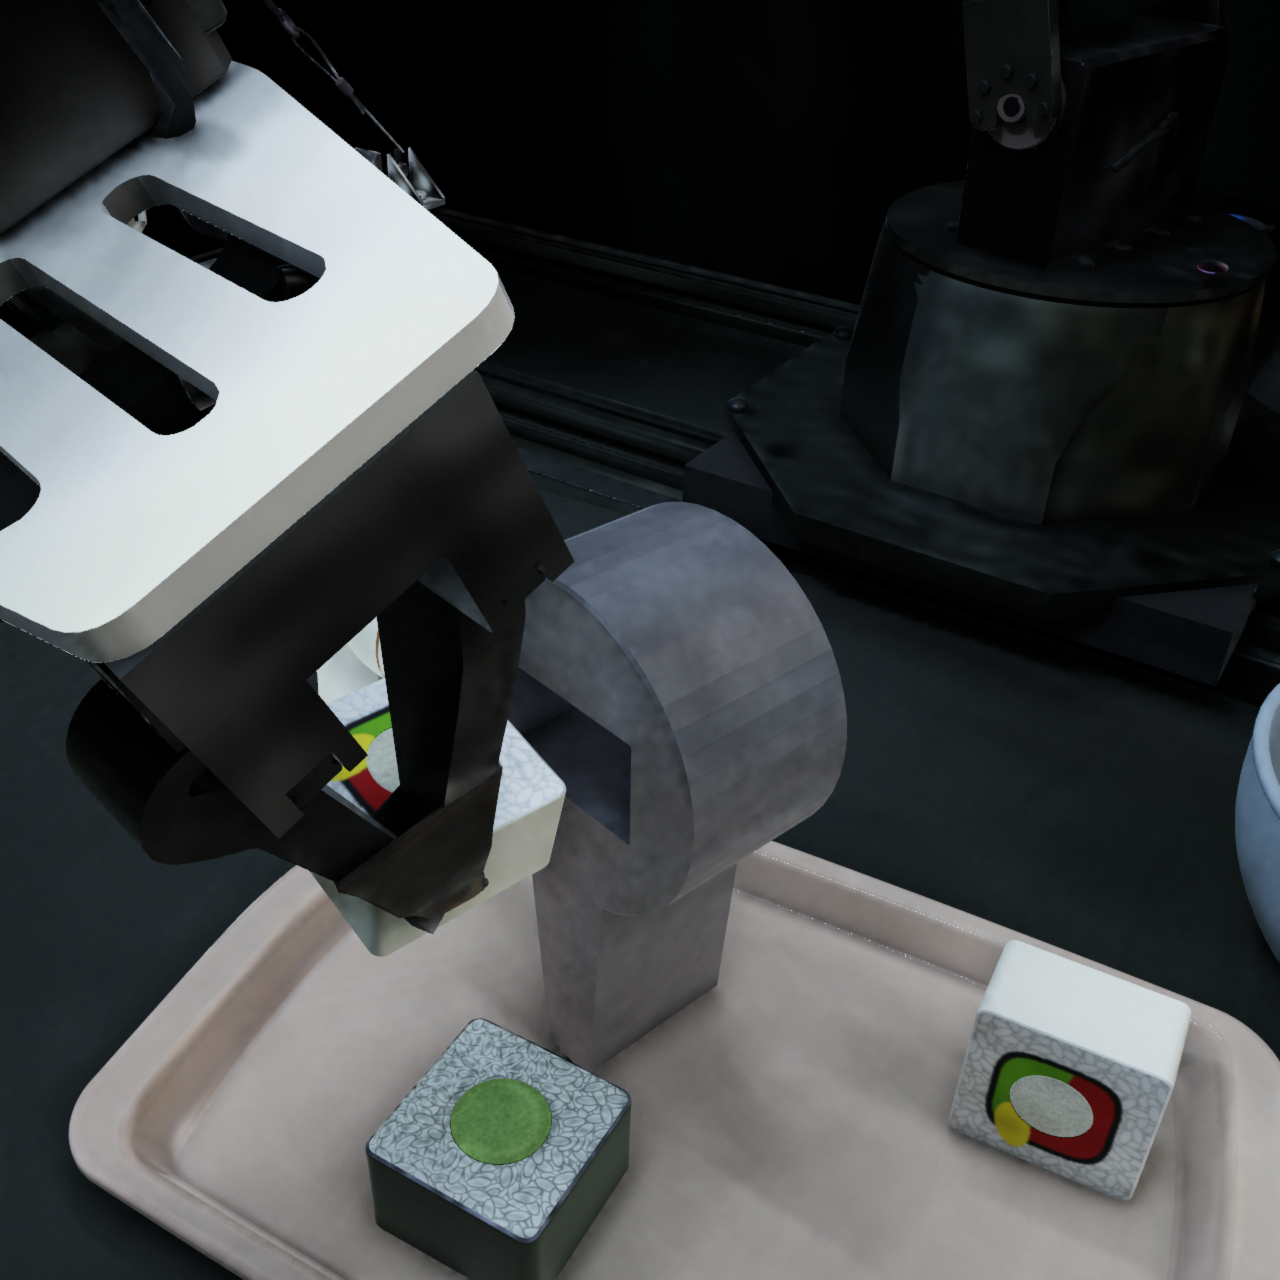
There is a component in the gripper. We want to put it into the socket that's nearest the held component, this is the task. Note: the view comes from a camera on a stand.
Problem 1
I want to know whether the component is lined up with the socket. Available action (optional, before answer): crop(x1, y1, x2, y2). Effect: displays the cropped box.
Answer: crop(360, 600, 680, 920)
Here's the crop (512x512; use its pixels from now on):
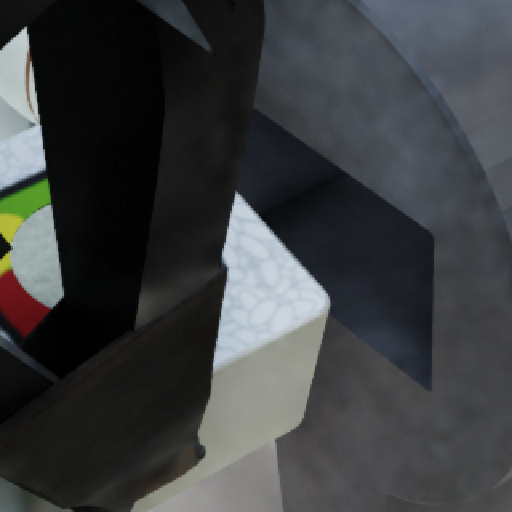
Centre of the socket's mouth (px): (321, 233)
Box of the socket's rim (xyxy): [216, 81, 434, 393]
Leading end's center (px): (224, 247)
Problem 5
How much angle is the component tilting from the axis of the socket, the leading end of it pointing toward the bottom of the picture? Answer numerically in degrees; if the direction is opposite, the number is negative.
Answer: 0
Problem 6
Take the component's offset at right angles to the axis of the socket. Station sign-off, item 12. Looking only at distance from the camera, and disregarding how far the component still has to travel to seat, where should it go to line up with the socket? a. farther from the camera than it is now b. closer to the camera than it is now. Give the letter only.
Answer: b
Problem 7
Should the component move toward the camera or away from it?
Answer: toward
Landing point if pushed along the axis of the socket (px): (297, 211)
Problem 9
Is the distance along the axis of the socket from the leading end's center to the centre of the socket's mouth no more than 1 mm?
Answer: No
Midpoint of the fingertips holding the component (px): (49, 368)
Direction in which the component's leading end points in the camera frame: [0.75, -0.36, 0.56]
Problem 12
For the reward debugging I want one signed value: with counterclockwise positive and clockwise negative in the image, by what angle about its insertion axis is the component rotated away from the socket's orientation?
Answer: -16°
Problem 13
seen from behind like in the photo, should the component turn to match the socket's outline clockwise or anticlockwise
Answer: anticlockwise
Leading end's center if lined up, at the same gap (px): (248, 270)
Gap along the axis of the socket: 10.4 mm
